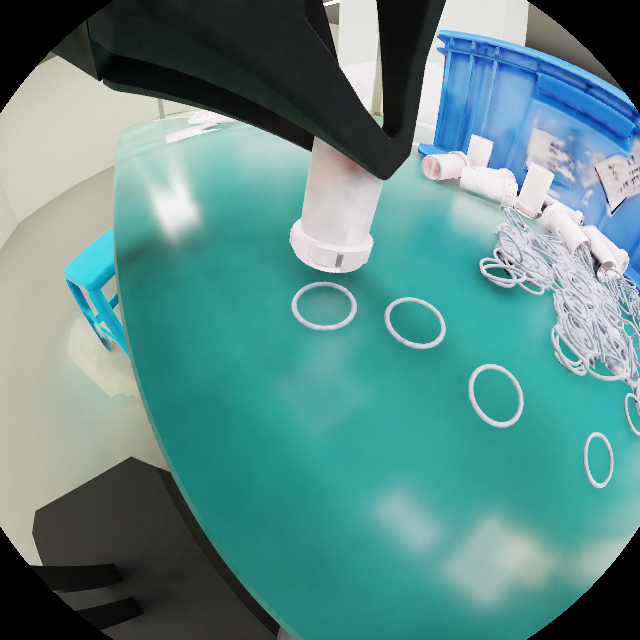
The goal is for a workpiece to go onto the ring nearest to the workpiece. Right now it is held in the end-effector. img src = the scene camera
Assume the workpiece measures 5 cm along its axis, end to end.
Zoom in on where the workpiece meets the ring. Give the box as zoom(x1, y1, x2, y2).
zoom(180, 130, 430, 380)
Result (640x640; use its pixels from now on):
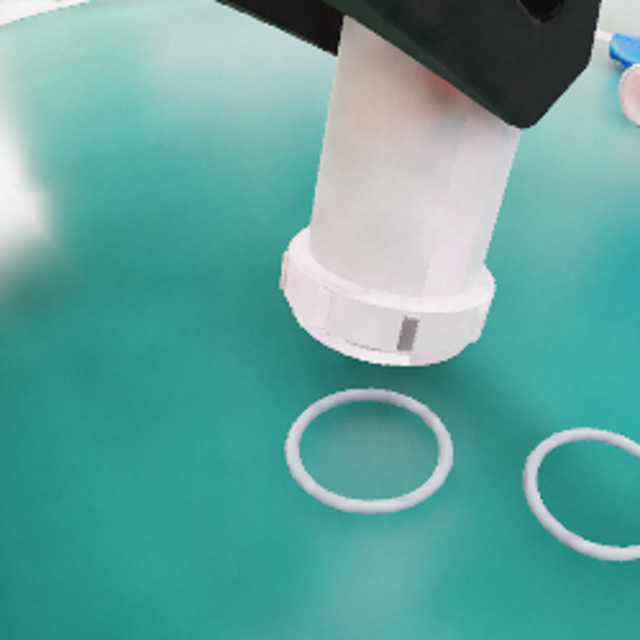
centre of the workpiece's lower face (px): [380, 319]
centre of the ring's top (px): [369, 443]
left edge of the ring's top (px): [285, 439]
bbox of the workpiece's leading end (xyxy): [292, 279, 466, 368]
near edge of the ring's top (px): [366, 510]
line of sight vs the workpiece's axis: 62 degrees
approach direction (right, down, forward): [-0.02, 0.64, 0.77]
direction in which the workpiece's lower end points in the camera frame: [-0.17, 0.72, 0.68]
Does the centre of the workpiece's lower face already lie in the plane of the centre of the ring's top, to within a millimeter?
no
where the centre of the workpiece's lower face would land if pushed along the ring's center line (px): [378, 372]
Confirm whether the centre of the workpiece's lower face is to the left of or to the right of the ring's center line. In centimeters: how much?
0.07 cm right
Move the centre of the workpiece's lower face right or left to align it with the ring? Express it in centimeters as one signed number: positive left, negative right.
0.07
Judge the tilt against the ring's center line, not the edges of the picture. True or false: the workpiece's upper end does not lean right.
false
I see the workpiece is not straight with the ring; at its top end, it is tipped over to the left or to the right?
It is tipped to the right.
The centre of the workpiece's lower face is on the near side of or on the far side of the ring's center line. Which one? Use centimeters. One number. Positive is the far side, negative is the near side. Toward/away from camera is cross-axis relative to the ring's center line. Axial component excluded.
1.57
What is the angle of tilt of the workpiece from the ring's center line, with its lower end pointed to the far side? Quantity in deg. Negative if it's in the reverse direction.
-7
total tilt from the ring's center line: 11 degrees
